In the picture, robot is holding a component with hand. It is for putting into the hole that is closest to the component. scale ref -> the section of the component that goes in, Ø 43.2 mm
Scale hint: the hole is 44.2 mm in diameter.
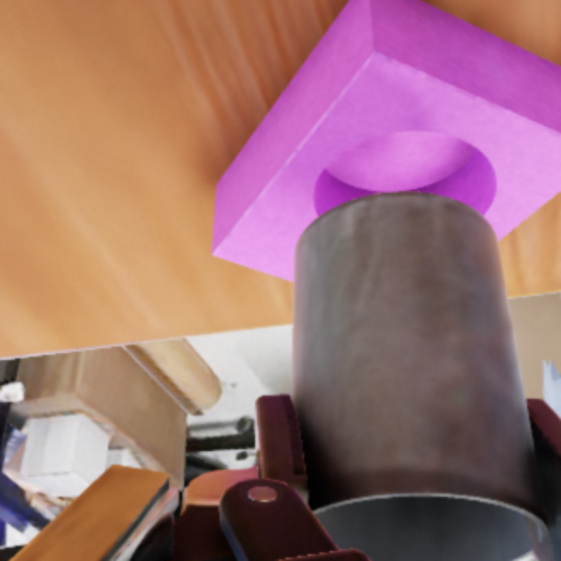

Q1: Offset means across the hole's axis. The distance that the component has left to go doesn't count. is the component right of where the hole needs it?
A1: no
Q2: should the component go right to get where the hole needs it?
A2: yes
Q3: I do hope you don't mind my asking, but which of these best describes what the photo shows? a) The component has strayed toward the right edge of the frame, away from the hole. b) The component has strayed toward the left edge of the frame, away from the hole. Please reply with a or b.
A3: b
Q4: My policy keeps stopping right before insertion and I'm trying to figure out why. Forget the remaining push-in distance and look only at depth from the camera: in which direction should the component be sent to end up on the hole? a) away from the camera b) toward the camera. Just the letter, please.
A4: a
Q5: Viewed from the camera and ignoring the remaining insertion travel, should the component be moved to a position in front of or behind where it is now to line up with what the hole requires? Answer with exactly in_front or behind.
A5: behind
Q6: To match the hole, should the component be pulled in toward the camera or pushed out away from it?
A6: Pushed out
